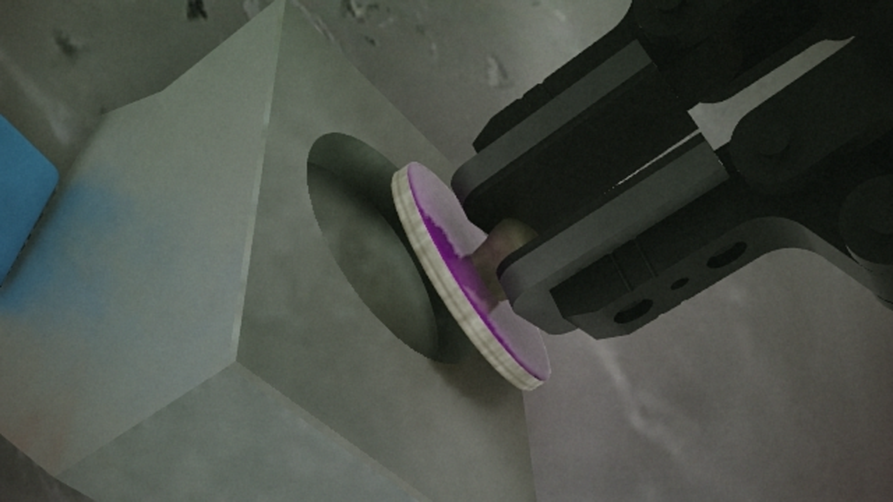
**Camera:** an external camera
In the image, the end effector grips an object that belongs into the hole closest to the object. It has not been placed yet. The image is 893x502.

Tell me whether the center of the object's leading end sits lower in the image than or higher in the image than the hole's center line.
Lower
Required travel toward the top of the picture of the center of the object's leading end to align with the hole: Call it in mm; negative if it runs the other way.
10.7
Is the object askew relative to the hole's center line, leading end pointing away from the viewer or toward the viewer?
Toward
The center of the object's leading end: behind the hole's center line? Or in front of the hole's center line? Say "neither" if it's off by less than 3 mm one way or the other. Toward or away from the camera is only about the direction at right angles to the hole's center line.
Behind
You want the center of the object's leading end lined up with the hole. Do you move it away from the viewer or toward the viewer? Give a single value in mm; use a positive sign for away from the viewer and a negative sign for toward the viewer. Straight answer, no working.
-4.0
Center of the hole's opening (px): [398, 245]
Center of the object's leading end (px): [464, 280]
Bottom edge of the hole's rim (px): [468, 357]
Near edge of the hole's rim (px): [343, 274]
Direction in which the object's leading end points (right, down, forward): [-0.83, 0.52, 0.21]
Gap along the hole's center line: 5.1 mm
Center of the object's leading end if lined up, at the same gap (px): [421, 230]
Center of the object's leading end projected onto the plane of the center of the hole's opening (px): [440, 294]
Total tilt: 10.4°
